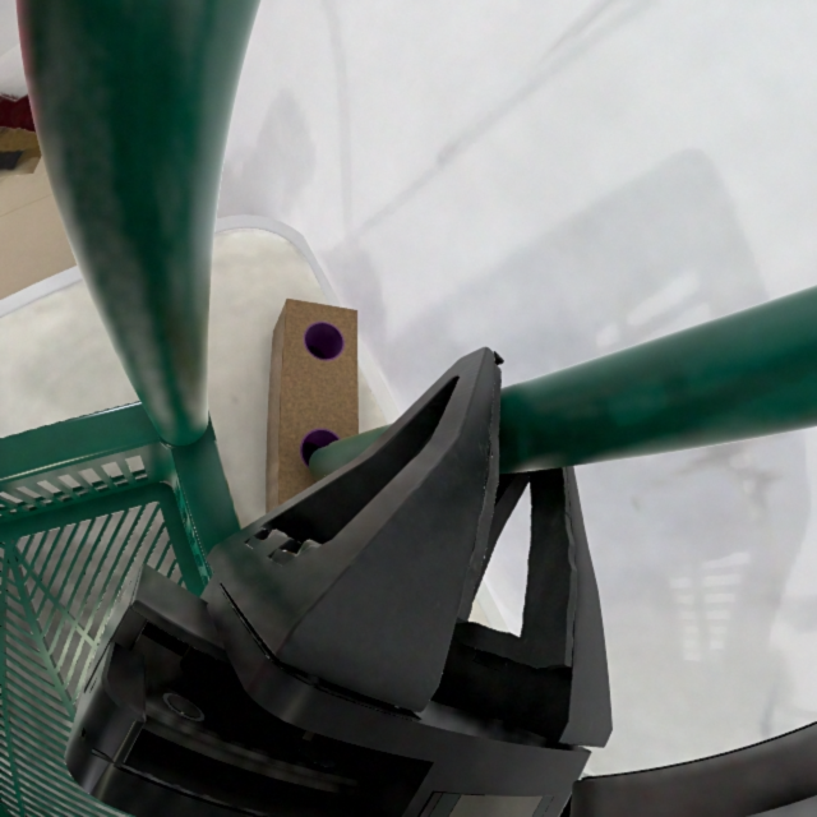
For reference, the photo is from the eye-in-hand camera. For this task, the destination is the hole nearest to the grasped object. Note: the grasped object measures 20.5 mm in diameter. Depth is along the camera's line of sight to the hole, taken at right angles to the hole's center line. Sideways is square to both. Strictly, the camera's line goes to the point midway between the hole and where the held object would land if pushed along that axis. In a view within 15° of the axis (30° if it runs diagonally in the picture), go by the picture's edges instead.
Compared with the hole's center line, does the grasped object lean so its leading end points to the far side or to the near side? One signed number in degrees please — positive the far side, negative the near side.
-2

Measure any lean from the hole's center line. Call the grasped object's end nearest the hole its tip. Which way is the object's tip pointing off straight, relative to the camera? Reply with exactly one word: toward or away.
toward

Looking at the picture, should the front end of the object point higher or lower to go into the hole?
lower

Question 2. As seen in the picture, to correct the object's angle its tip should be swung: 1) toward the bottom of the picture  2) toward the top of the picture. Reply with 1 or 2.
1

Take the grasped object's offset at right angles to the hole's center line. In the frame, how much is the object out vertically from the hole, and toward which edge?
7 mm, toward the bottom edge

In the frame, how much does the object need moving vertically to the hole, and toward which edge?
7 mm, toward the top edge
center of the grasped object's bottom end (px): (326, 466)
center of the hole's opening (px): (322, 451)
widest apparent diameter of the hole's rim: 43 px
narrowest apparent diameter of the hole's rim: 40 px
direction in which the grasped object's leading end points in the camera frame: [-0.53, 0.19, 0.83]
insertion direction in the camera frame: [-0.45, 0.27, 0.85]
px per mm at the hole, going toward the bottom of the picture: 2.0
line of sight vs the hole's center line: 19 degrees
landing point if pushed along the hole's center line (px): (324, 467)
